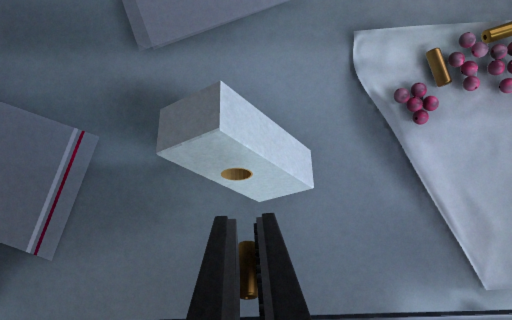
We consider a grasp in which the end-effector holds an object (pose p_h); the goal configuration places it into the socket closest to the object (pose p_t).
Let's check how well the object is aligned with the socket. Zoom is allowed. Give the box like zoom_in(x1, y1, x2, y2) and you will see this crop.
zoom_in(180, 100, 400, 320)
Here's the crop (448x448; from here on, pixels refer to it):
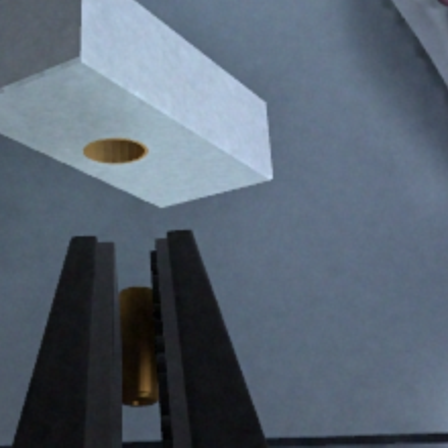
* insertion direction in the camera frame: [-0.02, -0.90, 0.43]
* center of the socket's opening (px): (115, 151)
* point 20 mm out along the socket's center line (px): (115, 252)
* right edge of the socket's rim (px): (144, 151)
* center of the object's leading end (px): (137, 291)
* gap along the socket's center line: 26.7 mm
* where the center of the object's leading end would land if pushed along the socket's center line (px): (136, 156)
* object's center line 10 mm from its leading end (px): (138, 346)
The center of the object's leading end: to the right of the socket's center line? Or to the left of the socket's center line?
right
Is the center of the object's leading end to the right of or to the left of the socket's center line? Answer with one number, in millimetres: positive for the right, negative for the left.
4.0
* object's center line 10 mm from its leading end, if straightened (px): (138, 348)
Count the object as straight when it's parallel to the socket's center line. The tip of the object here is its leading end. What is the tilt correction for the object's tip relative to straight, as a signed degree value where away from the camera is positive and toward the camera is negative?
-6°
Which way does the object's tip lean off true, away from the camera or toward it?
Away
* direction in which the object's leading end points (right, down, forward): [-0.02, -0.85, 0.53]
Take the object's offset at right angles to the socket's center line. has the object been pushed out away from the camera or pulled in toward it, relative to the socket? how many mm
pushed out away from the camera, 2.3 mm
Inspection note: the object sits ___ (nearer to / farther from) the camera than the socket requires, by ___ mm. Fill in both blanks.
Farther from, 2.3 mm
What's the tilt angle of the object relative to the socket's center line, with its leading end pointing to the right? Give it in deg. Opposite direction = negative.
0
